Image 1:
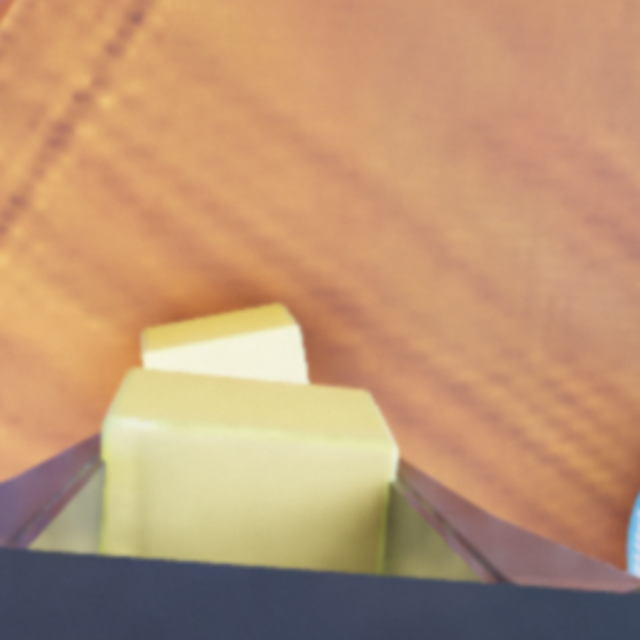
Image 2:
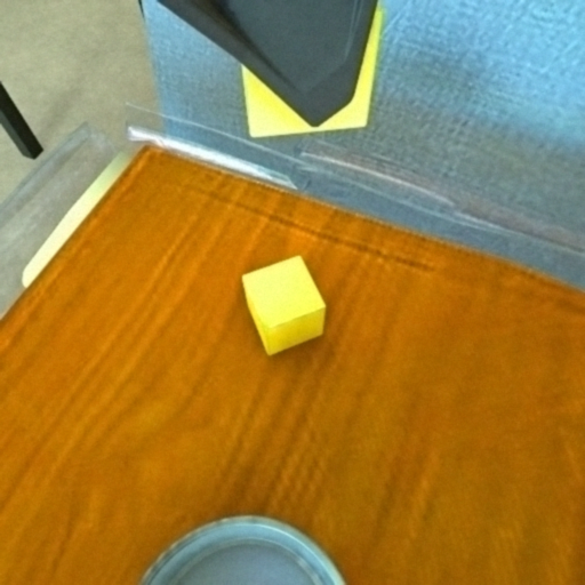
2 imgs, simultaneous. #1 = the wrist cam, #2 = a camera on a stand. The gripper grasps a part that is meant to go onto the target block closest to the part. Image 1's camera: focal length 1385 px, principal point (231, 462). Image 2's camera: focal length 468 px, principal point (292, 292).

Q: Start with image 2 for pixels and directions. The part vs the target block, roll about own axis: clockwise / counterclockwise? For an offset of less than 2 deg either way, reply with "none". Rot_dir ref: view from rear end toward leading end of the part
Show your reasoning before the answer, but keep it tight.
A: Across its leading end, its midline runs from (246, 105) to (357, 95)
Matched to the target block, that would run from (249, 114) to (352, 86)
So it's rolled about 15° clockwise
So: Clockwise

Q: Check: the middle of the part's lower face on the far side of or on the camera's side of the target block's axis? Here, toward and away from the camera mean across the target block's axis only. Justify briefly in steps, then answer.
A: Image 2: leading end at (302, 100), target block at (283, 290)
Image 1: leading end at (239, 503), target block at (234, 413)
Let g be the gap along the axis, d the offset away from image 2's camera, and s the offset to the right in image 2
s ≈ 8.2 mm
In image 2 it looks 51.9 mm out along the axis: 0.49 g + 0.87 d - 0.04 s = 51.9
In image 1 it looks 10.3 mm out along the axis: 0.23 g - 0.48 d - 0.85 s = 10.3
Solving: g = 92.1 mm, d = 8.2 mm
So: Far side

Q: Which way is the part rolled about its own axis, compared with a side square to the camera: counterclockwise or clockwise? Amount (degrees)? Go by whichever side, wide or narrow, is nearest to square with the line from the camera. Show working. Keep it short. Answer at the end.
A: Across its leading end, its midline runs from (246, 105) to (357, 95)
Square to the camera, that would run from (246, 100) to (358, 100)
So it's rolled about 9° counterclockwise
So: 9 deg counterclockwise
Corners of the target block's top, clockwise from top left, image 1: (140, 352), (299, 322), (324, 472), (169, 502)
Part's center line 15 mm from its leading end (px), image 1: (239, 539)
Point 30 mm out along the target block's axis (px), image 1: (247, 452)
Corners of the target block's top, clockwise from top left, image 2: (240, 274), (300, 253), (327, 306), (264, 330)
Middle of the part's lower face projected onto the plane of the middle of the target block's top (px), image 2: (301, 274)
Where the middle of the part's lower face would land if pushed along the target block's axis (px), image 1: (201, 363)

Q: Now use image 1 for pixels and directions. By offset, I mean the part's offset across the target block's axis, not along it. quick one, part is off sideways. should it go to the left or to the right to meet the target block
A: to the right

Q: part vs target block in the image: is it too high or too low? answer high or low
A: high

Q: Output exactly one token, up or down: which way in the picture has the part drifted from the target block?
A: up
